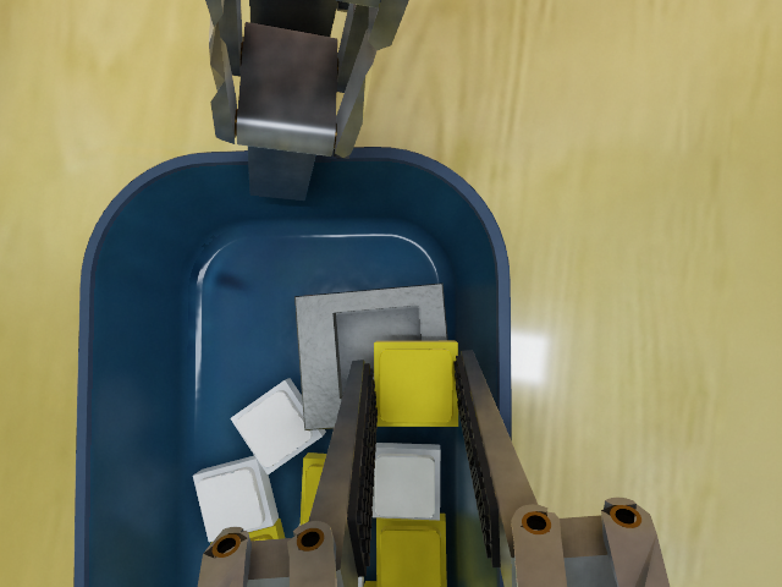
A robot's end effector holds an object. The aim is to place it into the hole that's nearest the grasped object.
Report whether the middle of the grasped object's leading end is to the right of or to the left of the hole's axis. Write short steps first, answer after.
Leading end at (415, 380), hole at (378, 352)
Gap along the axis ≈ 13.9 mm
Pushed straight in, it lands at (416, 376)
Its miss has a component of 37.2 px to the right
Scale that way ≈ 2.38 px/mm
Offset = 37.2 / 2.38 = 15.6 mm
Answer: Right
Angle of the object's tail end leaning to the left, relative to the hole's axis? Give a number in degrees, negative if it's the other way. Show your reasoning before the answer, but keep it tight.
Leading end at (415, 380)
10 mm back along its center line: (415, 384)
If it were straight, that would be at (415, 384)
The difference has a component of 0.2 px to the right
At about 2.7 px/mm, that's 0.2 / 2.7 = 0.1 mm
Its tail end leans asin(0.1 / 10) = 1° that way, so its leading end points to the left
Answer: -1
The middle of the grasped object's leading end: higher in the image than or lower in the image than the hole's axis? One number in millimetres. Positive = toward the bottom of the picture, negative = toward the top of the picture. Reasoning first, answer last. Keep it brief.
Leading end at (415, 380), hole at (378, 352)
Gap along the axis ≈ 13.9 mm
Pushed straight in, it lands at (416, 376)
Its miss has a component of 24.4 px toward the bottom of the picture
Scale that way ≈ 2.4 px/mm
Offset = 24.4 / 2.4 = 10.2 mm
Answer: 10.2
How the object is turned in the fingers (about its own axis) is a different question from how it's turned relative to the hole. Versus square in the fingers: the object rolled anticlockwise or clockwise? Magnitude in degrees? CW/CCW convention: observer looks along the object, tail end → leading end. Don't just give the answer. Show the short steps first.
Across its leading end, its midline runs from (376, 380) to (456, 380)
Square in the fingers, that would run from (376, 384) to (455, 377)
So it's rolled about 5° clockwise
Answer: Clockwise, 5°
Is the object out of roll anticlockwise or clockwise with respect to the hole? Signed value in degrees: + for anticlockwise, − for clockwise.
-5
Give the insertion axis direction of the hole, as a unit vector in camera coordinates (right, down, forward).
[0.06, 0.05, 1.00]
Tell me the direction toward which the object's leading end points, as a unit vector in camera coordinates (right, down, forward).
[0.05, 0.04, 1.00]
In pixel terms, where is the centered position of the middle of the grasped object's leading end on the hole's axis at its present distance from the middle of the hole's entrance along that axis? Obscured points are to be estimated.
(376, 354)
